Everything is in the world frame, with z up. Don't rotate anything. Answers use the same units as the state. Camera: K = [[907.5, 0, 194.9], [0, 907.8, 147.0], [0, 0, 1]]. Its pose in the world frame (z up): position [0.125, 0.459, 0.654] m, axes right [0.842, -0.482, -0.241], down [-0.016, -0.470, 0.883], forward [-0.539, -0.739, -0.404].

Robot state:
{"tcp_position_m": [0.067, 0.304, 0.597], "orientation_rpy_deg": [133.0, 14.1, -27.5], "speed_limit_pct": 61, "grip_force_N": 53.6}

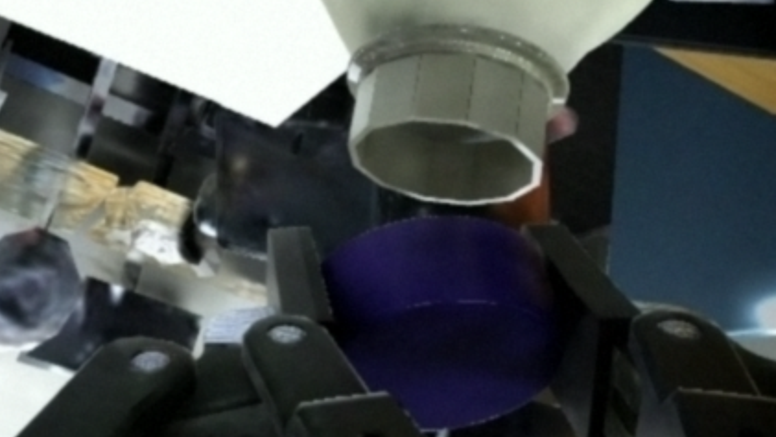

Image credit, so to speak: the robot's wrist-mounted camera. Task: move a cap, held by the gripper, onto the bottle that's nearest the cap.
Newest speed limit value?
61%
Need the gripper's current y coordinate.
0.304 m
